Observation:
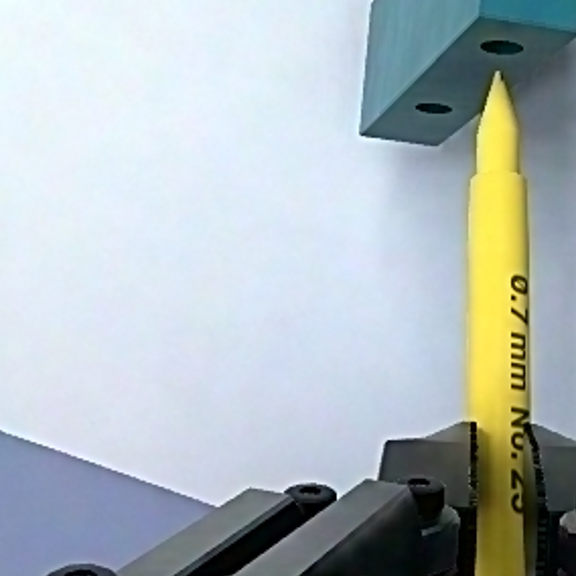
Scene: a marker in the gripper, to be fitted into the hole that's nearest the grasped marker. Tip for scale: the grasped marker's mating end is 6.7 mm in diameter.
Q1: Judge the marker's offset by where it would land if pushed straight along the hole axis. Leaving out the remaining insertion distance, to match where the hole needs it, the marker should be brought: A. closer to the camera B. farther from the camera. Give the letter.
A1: A
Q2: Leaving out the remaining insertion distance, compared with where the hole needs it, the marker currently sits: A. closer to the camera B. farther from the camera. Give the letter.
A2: B
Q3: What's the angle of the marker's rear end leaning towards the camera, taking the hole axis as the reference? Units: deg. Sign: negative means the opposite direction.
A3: 10
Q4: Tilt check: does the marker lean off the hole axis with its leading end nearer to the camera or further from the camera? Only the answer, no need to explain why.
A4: Further
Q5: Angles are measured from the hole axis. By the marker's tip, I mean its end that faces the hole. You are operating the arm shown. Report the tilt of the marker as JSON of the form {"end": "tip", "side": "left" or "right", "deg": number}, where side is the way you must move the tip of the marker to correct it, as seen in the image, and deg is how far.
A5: {"end": "tip", "side": "right", "deg": 3}
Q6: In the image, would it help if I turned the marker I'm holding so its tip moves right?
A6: Yes
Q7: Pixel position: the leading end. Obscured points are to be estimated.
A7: (498, 70)
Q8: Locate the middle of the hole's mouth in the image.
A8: (501, 47)
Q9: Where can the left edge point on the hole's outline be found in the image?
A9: (480, 46)
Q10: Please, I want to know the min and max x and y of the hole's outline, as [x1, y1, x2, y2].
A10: [480, 40, 523, 54]
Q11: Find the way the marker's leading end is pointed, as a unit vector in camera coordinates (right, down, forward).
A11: [0.01, -0.92, 0.40]
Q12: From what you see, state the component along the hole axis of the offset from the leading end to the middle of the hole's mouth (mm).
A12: 2
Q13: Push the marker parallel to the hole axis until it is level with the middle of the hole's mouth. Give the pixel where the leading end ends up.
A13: (499, 58)
